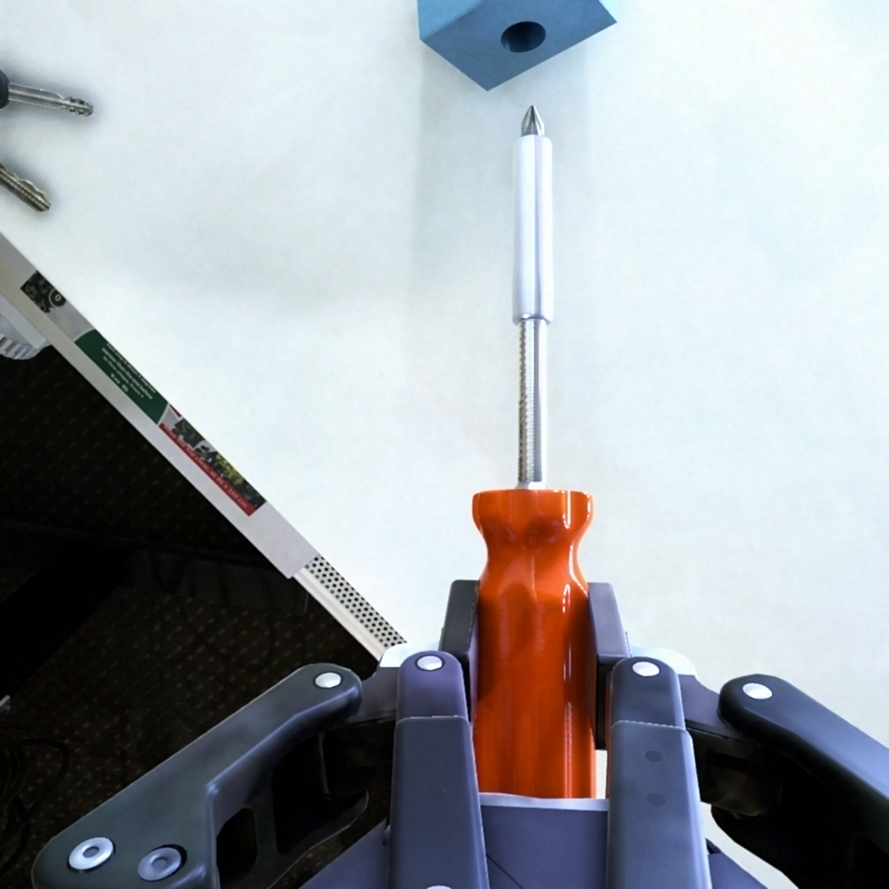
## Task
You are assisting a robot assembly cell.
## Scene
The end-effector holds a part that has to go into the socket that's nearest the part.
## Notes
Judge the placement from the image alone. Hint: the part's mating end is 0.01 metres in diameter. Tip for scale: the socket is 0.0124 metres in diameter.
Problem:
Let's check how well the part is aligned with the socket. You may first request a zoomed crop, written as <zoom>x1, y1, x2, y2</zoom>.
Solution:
<zoom>340, 0, 660, 320</zoom>
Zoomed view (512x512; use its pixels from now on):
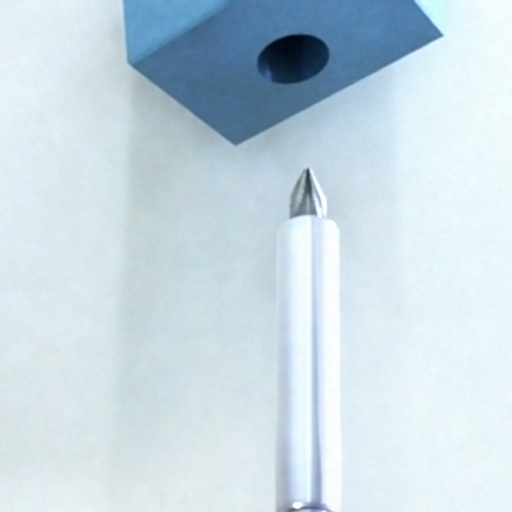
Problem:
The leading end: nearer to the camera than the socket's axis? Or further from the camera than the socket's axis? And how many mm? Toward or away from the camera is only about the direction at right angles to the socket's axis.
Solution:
2.9 mm nearer
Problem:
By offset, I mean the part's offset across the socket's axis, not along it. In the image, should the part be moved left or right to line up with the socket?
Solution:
Left
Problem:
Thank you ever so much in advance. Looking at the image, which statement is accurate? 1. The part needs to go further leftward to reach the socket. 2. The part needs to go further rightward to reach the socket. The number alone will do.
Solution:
1
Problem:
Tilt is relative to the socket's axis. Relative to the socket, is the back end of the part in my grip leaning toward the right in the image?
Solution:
No
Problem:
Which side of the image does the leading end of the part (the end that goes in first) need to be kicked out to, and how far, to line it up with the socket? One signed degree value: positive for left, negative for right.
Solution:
5°
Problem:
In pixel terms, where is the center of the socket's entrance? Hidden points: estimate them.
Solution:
(293, 59)
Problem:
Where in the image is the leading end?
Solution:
(307, 169)
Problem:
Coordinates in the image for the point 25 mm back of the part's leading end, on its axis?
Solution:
(307, 310)
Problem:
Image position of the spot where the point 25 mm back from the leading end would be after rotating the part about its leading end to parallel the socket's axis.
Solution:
(320, 310)
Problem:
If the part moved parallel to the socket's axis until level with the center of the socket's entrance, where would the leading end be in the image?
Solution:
(296, 47)
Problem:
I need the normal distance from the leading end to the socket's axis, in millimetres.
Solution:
3.0
